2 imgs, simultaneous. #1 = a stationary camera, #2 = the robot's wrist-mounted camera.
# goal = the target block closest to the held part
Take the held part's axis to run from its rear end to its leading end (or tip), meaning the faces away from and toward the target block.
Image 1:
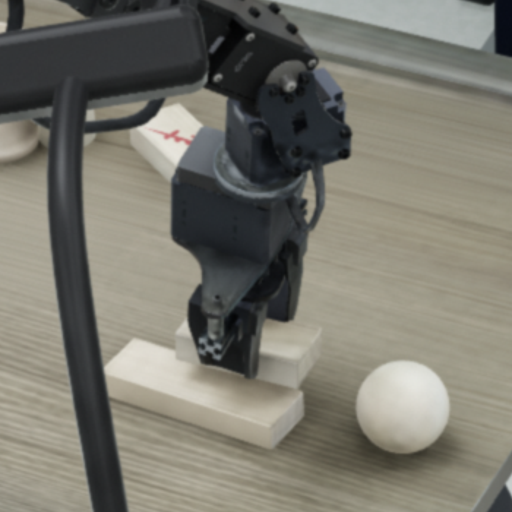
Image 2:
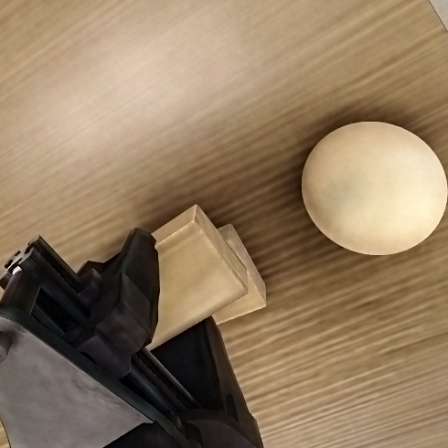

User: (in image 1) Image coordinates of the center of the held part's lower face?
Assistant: [248, 356]
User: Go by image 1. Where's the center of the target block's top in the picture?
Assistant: [200, 381]
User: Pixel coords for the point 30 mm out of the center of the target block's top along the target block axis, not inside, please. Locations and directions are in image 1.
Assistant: [197, 327]
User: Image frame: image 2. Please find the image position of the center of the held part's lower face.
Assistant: [154, 279]
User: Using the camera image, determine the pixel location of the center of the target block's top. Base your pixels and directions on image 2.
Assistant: [143, 315]
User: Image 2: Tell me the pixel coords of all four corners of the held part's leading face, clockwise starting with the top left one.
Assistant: [67, 289], [196, 203], [248, 269], [116, 348]
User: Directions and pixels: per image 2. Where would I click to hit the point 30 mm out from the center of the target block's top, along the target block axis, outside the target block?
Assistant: [124, 373]
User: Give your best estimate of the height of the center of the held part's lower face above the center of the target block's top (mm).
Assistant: 9 mm
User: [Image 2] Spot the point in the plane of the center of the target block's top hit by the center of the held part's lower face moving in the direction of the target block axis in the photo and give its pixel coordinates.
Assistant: [158, 266]
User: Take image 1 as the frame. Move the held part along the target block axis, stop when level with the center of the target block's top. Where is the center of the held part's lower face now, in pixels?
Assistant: [249, 372]
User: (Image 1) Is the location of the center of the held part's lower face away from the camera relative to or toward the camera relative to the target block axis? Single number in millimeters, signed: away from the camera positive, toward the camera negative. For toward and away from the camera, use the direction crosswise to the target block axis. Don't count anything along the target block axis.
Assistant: +5
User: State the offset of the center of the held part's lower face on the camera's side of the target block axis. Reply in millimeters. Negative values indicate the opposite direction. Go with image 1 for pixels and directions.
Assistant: -5
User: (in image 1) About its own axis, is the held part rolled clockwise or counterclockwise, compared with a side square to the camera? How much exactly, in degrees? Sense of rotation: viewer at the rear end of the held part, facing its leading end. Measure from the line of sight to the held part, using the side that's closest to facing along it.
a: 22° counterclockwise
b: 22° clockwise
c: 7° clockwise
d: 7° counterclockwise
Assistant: b
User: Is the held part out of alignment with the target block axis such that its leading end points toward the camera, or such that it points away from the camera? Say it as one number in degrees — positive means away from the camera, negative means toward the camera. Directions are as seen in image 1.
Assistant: 0
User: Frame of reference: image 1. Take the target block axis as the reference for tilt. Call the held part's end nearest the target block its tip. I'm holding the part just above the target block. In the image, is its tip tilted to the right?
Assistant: No
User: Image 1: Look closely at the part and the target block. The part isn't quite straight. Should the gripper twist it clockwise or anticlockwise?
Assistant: clockwise
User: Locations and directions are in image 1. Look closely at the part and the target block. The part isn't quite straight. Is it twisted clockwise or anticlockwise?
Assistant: anticlockwise
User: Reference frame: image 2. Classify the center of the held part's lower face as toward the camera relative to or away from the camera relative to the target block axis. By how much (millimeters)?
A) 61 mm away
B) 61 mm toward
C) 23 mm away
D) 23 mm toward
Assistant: D
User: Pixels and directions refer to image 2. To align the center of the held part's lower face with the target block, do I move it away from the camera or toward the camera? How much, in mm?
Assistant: away, 23 mm
